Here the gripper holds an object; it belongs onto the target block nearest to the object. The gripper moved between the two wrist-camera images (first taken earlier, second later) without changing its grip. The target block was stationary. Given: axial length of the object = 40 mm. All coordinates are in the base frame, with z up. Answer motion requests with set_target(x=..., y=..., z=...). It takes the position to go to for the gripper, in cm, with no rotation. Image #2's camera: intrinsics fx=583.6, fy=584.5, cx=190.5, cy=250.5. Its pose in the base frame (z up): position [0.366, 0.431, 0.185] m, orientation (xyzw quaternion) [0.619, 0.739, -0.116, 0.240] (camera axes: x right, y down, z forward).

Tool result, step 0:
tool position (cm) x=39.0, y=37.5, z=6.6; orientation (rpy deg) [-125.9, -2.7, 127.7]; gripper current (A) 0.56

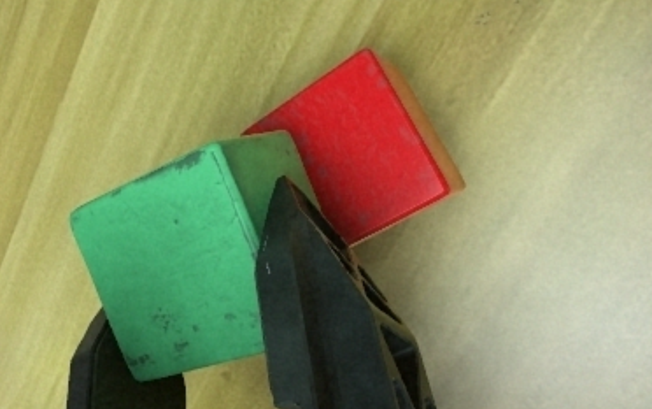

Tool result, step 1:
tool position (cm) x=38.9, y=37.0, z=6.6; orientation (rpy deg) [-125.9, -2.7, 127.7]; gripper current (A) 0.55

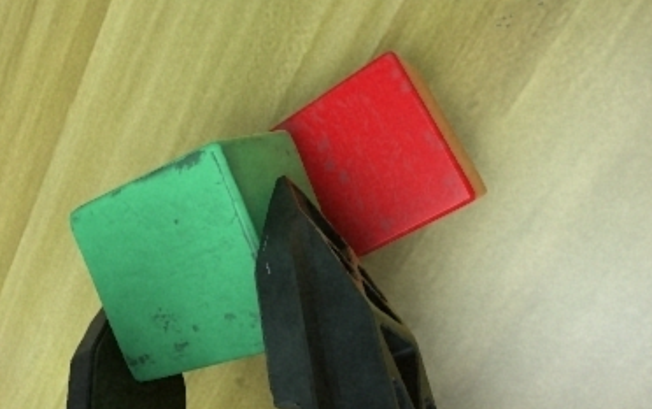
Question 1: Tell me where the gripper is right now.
x=38.9, y=37.0, z=6.6
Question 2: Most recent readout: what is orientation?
[-125.9, -2.7, 127.7]
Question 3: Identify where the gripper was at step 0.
x=39.0, y=37.5, z=6.6
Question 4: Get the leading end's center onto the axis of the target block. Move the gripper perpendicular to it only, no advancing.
set_target(x=36.9, y=39.2, z=6.6)
